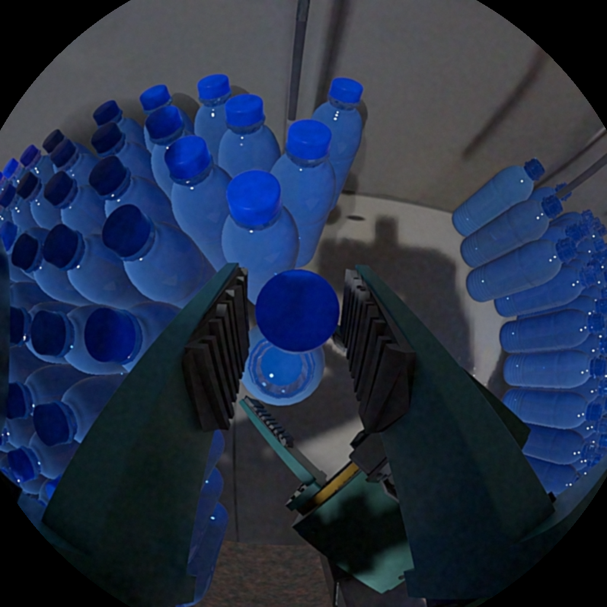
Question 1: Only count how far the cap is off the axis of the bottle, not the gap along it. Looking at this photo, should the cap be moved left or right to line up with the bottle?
It should be moved left.
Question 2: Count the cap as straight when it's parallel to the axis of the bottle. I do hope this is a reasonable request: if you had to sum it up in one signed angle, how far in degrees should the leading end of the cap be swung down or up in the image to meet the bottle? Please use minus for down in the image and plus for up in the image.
+3°
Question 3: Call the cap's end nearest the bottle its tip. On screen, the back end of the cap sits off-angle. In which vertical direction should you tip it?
Down
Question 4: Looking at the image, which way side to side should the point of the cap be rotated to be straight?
Left
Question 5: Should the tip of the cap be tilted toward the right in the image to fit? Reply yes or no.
no
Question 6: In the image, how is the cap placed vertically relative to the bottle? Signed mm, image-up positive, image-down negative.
+20.5 mm
